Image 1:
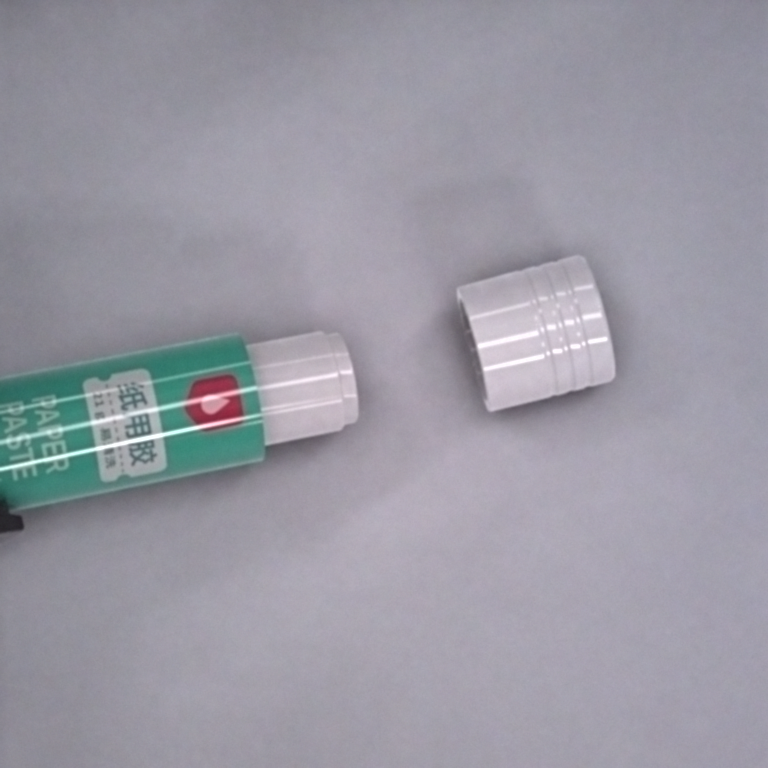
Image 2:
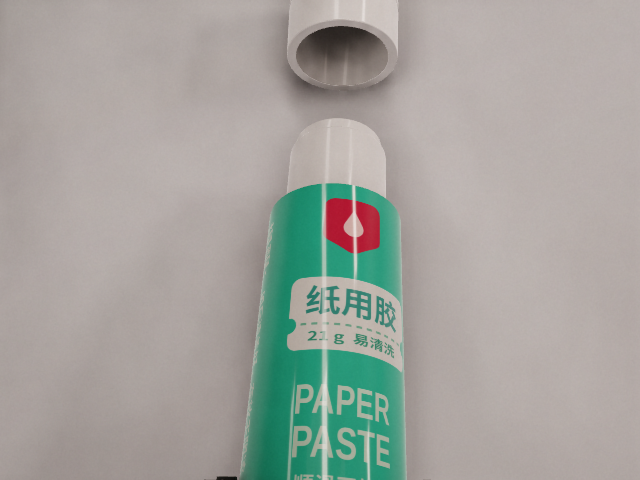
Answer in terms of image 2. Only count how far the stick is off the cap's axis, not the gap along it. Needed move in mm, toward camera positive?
-3 mm
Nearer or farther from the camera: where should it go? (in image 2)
farther
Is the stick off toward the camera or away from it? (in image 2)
toward
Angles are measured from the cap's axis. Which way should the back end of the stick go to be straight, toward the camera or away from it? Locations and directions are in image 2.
Away from the camera, by 11°.
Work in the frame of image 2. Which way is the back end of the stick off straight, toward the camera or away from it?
Toward the camera, by 11°.
